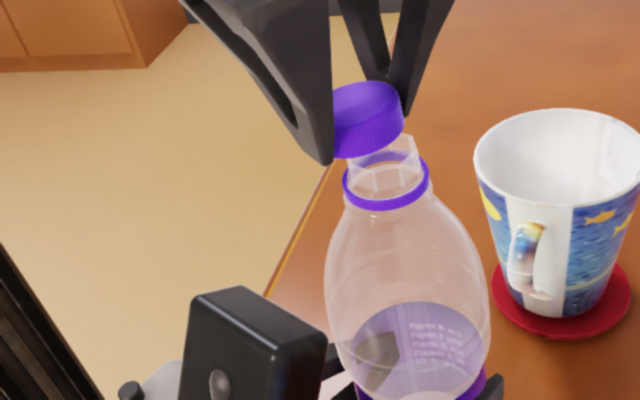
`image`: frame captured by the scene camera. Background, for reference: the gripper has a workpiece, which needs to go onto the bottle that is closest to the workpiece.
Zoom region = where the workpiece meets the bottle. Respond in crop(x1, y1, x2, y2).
crop(290, 70, 460, 240)
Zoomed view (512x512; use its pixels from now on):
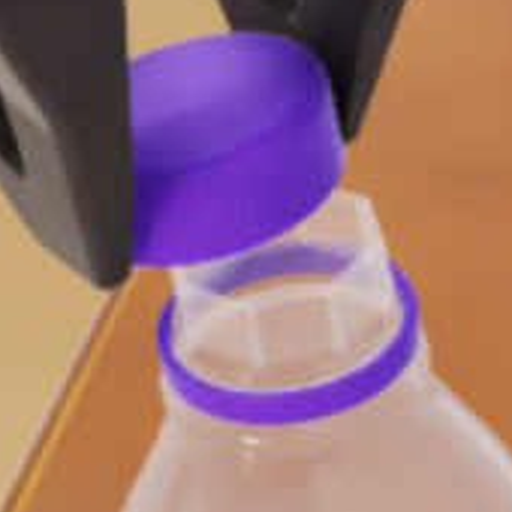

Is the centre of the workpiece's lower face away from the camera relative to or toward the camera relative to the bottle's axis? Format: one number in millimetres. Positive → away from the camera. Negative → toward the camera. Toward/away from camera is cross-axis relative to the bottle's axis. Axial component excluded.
4.7

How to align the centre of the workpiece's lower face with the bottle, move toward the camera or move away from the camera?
toward

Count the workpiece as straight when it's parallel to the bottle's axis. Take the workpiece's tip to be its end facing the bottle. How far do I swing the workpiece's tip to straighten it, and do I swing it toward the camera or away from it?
3°, away from the camera

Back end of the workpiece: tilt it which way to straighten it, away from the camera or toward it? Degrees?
Toward the camera, 3°

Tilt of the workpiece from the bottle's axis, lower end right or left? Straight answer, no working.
right

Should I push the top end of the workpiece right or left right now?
Right

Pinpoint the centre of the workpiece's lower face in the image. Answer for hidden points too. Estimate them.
[211, 188]

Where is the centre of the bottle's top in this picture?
[273, 242]

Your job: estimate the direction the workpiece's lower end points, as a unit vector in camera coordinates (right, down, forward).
[0.29, 0.78, 0.56]

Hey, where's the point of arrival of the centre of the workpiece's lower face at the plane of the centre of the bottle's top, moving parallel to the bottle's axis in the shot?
[218, 227]

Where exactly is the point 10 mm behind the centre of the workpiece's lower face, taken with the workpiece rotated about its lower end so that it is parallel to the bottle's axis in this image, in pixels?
[196, 110]

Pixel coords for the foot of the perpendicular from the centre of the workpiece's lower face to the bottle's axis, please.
[266, 203]
